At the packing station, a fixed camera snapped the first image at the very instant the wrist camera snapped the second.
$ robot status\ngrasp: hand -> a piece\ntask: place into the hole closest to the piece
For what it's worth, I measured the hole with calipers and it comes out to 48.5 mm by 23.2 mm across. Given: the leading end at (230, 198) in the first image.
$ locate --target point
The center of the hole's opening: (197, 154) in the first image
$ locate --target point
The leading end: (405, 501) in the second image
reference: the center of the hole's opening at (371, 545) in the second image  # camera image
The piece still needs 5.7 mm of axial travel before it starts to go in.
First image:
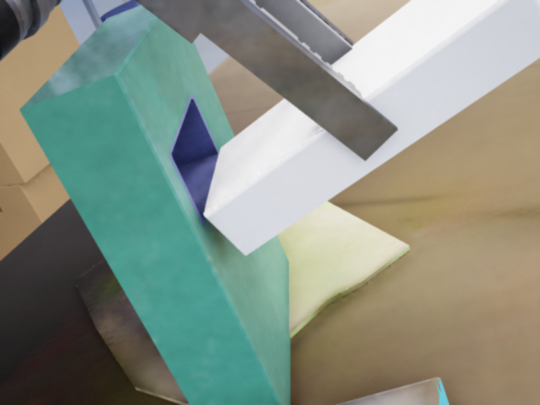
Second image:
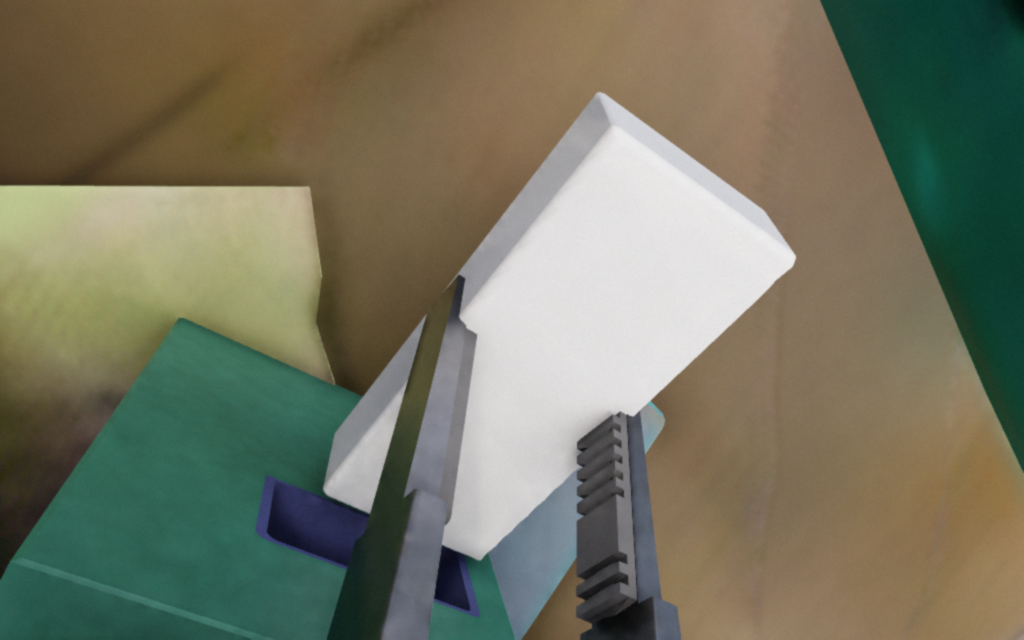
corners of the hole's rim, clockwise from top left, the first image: (192, 96), (218, 153), (203, 220), (171, 154)
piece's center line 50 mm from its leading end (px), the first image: (354, 107)
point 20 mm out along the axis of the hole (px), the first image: (254, 134)
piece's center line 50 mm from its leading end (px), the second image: (523, 368)
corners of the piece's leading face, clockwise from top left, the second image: (331, 438), (478, 504), (479, 563), (318, 497)
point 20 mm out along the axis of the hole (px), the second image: (414, 473)
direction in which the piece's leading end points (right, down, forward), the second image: [-0.58, 0.68, 0.44]
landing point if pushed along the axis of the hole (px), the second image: (394, 519)
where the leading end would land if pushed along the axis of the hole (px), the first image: (213, 203)

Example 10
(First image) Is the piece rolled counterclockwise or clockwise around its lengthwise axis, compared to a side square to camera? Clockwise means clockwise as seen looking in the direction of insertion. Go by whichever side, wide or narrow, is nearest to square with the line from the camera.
counterclockwise

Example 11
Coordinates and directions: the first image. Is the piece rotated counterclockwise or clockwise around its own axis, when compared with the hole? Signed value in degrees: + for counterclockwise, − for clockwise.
1

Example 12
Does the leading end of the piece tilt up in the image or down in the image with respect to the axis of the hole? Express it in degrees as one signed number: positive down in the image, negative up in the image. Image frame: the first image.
17

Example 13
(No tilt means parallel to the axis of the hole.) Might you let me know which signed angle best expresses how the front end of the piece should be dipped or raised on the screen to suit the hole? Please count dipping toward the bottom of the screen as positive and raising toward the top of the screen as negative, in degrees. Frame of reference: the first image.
-17°

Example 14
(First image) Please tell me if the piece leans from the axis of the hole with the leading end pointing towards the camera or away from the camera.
away

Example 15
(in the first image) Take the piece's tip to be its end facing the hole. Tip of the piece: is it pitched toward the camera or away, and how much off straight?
Away, 10°
